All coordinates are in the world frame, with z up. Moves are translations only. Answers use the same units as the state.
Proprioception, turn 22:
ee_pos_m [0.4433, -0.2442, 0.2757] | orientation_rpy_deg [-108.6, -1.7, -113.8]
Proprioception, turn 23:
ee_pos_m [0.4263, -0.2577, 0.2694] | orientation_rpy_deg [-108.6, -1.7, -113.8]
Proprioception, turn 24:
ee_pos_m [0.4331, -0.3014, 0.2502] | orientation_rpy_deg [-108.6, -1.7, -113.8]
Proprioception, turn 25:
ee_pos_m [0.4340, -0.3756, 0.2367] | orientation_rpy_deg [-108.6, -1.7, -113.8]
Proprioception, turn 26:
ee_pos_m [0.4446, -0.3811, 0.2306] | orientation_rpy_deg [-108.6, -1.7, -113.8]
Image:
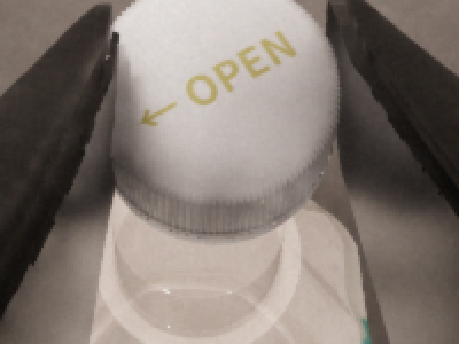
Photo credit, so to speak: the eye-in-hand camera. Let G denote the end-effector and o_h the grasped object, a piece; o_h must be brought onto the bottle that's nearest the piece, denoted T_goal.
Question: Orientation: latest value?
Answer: [-108.6, -1.7, -113.8]
